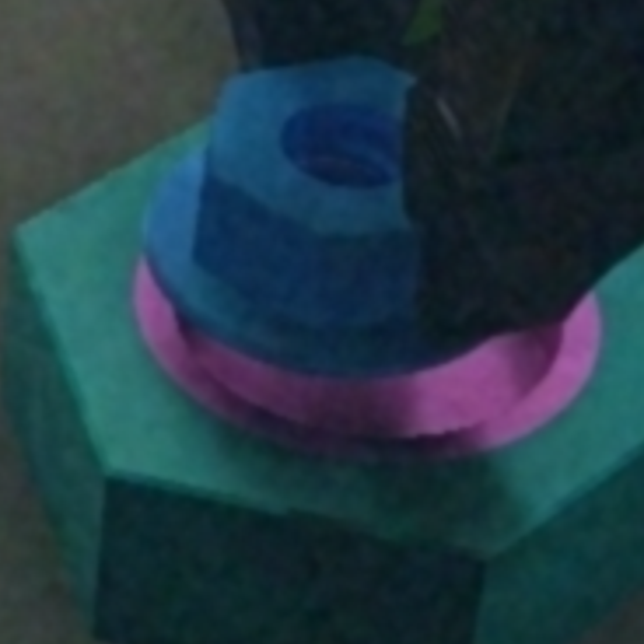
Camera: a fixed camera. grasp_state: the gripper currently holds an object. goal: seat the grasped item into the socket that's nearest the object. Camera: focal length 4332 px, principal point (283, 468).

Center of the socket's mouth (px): (368, 305)
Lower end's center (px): (333, 258)
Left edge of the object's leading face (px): (141, 231)
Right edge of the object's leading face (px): (524, 285)
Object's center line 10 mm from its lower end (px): (346, 170)
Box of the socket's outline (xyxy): [171, 182, 562, 436]
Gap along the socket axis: 7.1 mm
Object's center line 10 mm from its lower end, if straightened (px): (344, 171)
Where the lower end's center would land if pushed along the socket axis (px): (325, 319)

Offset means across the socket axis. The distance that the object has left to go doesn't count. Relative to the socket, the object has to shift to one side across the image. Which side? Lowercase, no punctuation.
right

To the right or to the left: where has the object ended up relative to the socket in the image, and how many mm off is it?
To the left, 3.7 mm

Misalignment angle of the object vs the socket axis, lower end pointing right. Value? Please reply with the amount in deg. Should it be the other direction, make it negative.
-1

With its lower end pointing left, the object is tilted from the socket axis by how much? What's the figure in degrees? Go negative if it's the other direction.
1

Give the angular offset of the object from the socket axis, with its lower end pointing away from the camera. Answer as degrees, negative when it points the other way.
-1

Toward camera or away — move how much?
2.8 mm away from the camera.
